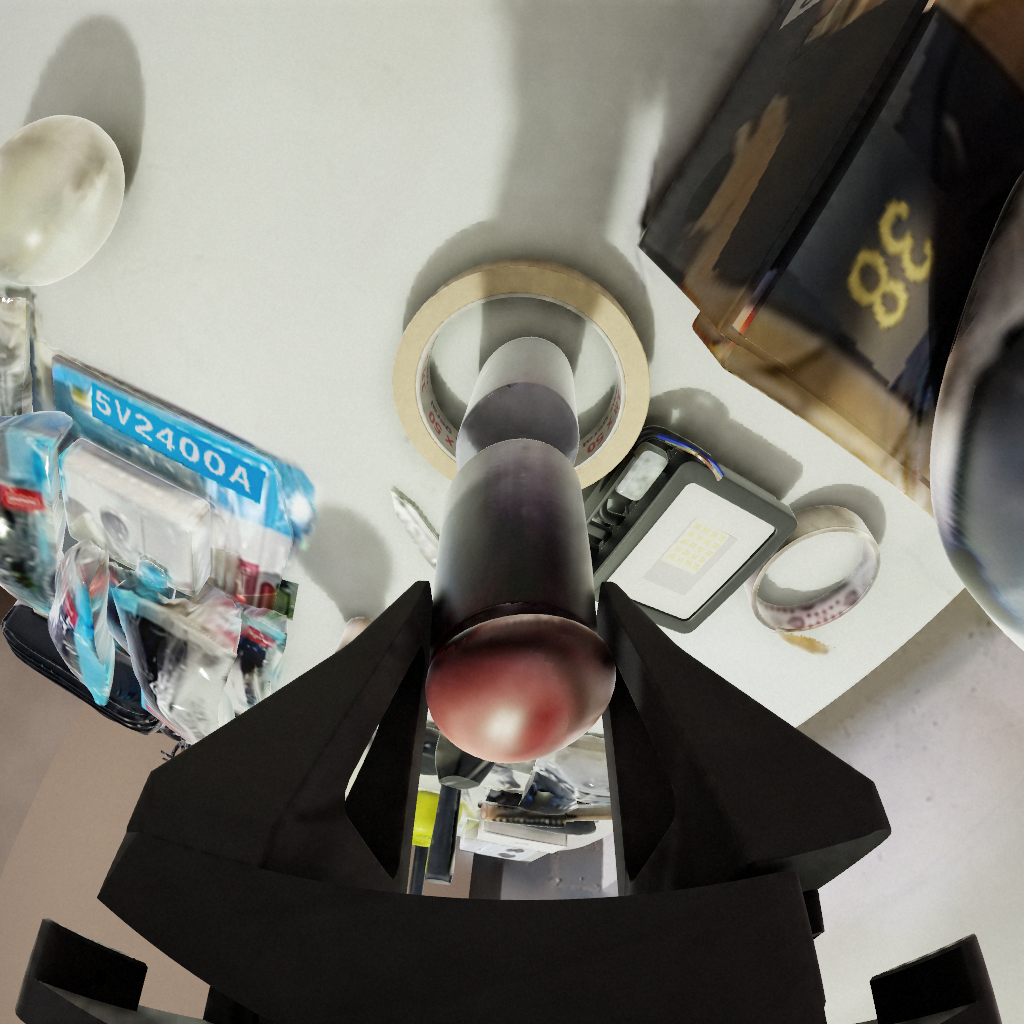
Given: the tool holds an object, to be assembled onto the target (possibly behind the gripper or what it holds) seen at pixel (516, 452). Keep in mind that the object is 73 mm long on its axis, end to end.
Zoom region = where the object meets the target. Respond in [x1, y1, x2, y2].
[280, 260, 850, 830]
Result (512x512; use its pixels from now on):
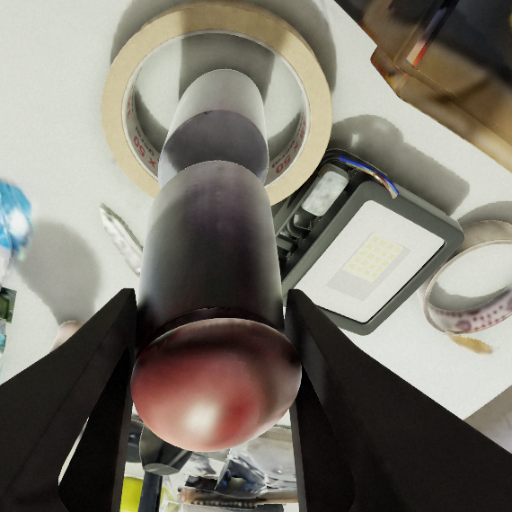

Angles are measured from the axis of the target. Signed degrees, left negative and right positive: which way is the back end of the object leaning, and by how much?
+4°

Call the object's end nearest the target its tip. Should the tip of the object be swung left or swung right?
It should be swung right.
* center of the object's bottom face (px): [207, 227]
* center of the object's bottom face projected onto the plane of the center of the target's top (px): [212, 188]
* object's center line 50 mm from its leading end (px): [208, 343]

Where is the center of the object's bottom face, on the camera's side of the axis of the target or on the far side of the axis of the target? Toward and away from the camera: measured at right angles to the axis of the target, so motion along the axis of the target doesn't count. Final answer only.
far side

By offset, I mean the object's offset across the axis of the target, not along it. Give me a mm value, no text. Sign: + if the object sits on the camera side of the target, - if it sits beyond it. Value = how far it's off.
-6
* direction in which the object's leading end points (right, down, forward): [0.00, -0.56, 0.83]
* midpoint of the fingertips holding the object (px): [211, 307]

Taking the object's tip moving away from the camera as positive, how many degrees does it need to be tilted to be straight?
-4°
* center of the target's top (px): [212, 172]
